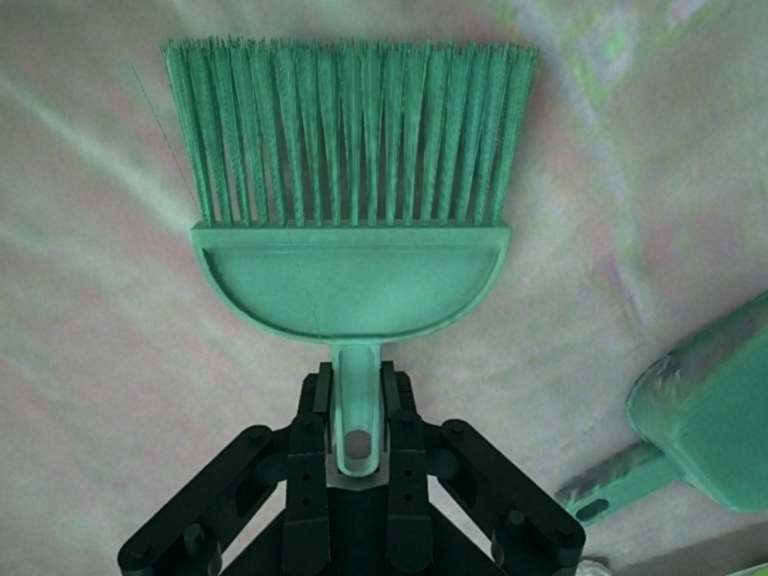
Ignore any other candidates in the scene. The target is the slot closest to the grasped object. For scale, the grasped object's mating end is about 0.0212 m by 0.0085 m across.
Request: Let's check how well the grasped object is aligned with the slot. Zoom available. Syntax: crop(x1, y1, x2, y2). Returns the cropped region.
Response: crop(280, 360, 430, 510)
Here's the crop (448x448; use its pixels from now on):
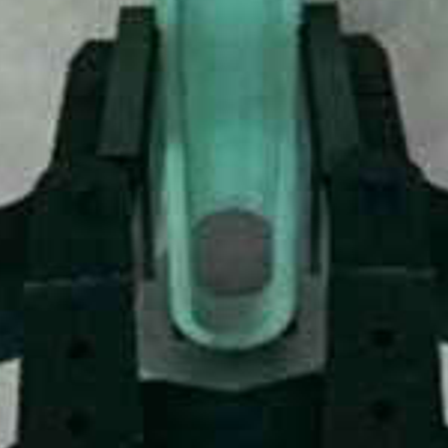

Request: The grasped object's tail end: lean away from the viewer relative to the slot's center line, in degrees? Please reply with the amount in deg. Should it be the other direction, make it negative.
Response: 1

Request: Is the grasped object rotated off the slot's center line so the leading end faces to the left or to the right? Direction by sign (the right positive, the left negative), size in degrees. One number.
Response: -1

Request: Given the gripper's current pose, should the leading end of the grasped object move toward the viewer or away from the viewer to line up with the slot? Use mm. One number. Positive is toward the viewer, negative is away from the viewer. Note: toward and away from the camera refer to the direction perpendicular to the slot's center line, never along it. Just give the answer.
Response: -5.1

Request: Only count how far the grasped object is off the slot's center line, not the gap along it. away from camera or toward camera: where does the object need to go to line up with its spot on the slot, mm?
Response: away from camera, 5.1 mm

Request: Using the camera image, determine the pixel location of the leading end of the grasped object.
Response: (234, 331)

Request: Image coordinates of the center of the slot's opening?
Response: (233, 314)

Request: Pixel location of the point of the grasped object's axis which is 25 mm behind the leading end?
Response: (232, 223)

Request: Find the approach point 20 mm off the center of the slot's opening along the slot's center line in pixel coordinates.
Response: (229, 231)

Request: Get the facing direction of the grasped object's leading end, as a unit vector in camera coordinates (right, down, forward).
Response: [-0.01, 0.90, 0.44]

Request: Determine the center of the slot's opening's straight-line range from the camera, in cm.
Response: 26.0 cm

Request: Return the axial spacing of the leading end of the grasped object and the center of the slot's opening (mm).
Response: 1.8

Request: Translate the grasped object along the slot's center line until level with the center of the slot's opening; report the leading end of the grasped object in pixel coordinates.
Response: (234, 338)

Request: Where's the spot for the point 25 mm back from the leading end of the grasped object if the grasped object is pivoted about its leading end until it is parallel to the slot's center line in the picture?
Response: (228, 224)
